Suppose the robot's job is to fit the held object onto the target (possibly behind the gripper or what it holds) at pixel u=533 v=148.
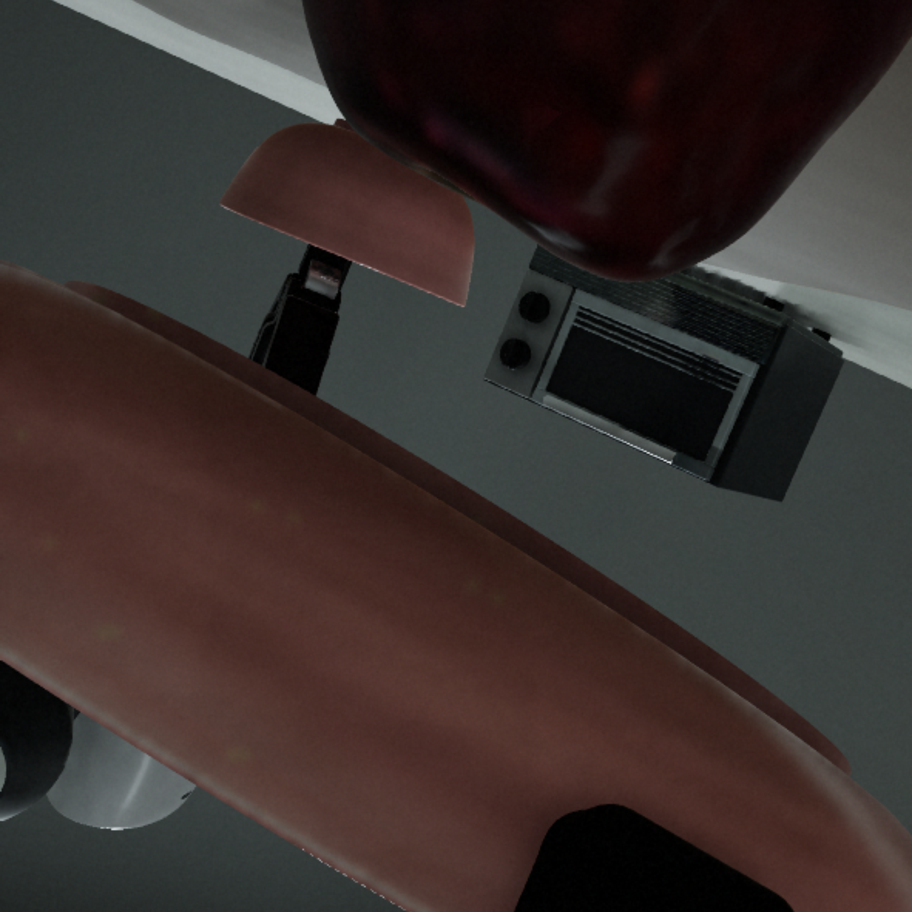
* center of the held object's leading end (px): (464, 540)
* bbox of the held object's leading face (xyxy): [67, 276, 854, 771]
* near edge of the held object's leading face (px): (521, 517)
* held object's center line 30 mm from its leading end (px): (347, 726)
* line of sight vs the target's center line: 84 degrees
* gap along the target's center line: 50.8 mm
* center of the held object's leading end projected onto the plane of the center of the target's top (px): (605, 194)
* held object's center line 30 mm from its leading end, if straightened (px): (385, 733)
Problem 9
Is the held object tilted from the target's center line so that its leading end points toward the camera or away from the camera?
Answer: away
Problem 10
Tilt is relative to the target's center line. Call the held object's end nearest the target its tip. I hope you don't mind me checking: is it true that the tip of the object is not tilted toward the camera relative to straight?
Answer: Yes
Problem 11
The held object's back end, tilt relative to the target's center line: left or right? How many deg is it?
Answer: left, 10 degrees
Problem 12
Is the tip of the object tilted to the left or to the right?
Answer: The tip is tilted to the right.
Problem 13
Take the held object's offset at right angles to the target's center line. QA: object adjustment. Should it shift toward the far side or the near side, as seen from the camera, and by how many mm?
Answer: Near side, 18.4 mm
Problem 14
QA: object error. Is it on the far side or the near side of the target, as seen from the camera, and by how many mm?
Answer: Far side, 18.4 mm
